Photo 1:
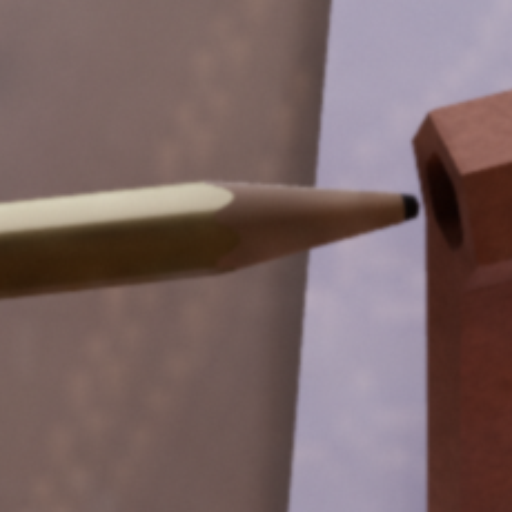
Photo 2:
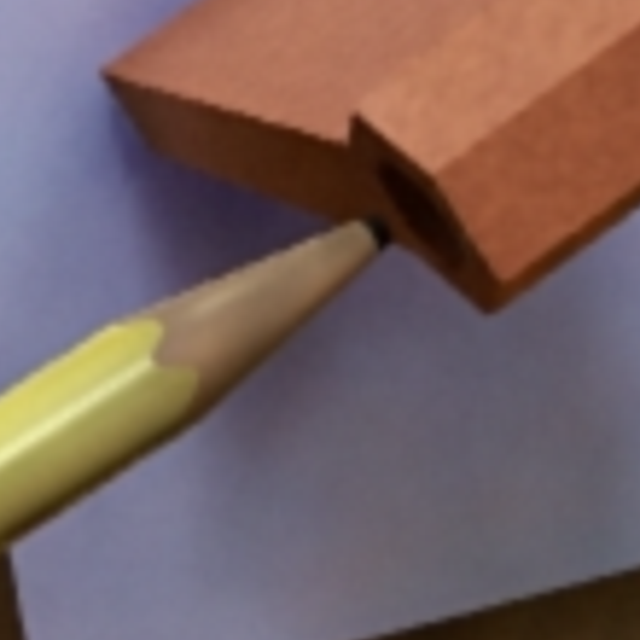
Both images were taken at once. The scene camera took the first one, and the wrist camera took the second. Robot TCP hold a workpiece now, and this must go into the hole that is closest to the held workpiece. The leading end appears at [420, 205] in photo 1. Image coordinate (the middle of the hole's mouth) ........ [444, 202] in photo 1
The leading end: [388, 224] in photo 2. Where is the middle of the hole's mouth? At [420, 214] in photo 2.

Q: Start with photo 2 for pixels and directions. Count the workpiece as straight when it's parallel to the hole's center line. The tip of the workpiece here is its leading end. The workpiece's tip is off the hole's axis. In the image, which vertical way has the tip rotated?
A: Down
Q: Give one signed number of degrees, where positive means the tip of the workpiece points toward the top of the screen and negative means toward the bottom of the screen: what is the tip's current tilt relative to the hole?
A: -3
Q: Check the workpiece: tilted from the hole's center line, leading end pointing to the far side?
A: Yes
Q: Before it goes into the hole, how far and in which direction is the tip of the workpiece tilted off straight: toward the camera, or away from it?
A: 7° away from the camera
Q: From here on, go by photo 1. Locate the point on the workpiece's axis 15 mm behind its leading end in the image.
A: [235, 226]
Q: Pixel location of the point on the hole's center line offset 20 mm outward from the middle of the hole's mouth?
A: [203, 263]
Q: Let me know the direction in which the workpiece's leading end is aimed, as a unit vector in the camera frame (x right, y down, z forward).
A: [0.98, -0.09, 0.19]
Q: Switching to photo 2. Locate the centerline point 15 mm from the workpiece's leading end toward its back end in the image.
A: [178, 360]
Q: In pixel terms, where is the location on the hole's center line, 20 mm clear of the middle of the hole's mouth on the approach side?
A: [143, 416]
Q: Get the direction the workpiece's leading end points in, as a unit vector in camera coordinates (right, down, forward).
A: [0.84, -0.51, 0.19]
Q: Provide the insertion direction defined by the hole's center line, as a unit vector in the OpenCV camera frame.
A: [0.81, -0.58, 0.08]
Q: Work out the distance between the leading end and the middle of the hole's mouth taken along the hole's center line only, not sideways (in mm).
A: 1.8
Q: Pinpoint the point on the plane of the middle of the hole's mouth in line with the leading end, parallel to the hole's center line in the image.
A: [413, 205]
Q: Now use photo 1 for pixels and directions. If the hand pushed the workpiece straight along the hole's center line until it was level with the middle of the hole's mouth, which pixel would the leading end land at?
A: [442, 200]
